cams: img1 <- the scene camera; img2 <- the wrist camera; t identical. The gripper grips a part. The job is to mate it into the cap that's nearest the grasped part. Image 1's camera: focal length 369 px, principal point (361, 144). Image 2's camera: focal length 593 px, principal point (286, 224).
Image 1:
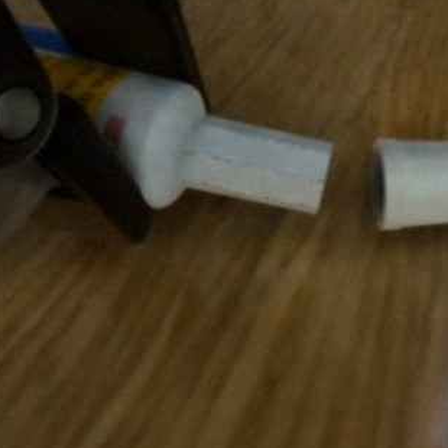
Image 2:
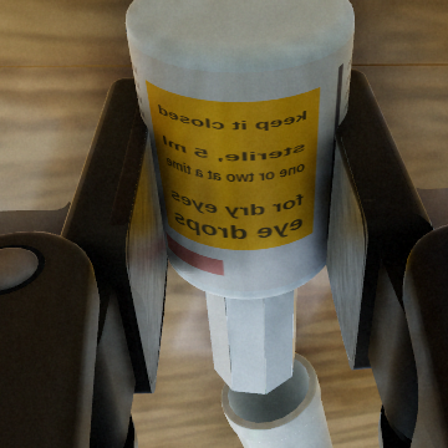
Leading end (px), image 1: (325, 178)
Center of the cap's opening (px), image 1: (377, 184)
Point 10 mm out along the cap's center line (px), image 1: (331, 186)
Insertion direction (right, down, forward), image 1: [0.99, -0.02, 0.12]
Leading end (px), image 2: (255, 359)
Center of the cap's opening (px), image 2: (268, 386)
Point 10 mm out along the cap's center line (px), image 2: (255, 352)
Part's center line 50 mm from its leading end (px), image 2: (245, 119)
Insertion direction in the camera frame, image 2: [0.22, 0.79, 0.57]
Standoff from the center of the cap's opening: 11.3 mm
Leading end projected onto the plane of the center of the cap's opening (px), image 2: (270, 398)
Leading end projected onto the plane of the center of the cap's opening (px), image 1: (378, 176)
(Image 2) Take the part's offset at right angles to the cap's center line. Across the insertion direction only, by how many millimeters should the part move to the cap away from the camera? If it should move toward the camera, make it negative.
+2.9 mm
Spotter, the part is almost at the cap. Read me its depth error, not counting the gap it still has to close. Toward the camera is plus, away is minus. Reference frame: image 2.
+2.9 mm
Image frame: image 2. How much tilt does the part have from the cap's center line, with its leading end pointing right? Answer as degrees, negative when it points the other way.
-11
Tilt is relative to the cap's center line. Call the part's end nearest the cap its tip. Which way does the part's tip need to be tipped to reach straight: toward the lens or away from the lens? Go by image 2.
Toward the lens, by 9°.
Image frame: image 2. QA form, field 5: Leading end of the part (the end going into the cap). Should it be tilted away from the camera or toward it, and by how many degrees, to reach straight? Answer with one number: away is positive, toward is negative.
-9°
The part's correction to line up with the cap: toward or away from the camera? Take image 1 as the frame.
Away
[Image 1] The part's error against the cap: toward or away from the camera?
Toward
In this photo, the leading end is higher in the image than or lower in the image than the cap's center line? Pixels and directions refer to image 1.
Higher
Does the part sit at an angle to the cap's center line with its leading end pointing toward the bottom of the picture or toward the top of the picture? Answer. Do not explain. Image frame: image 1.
Down
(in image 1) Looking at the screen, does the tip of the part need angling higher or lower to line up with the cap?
Higher
